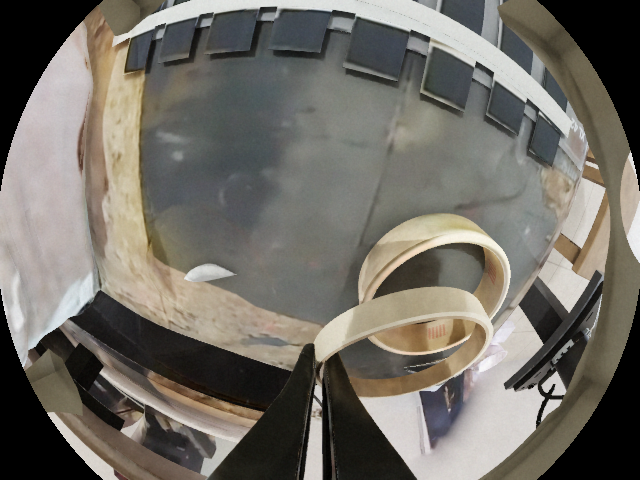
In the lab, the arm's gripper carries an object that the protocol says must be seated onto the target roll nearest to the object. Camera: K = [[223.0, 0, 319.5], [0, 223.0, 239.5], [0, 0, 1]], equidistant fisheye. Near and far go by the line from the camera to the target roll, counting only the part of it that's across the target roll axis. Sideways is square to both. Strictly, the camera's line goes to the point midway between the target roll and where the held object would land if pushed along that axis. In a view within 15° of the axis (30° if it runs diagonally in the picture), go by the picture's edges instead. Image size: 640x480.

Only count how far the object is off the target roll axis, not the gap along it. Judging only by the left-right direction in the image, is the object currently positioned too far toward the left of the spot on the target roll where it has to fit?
Yes

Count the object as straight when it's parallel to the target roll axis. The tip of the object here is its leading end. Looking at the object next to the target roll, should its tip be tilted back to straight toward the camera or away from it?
Its tip should be tilted back away from the camera.

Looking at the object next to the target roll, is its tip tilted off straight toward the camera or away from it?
Its tip is tilted off toward the camera.

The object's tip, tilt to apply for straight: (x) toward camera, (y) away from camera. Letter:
y
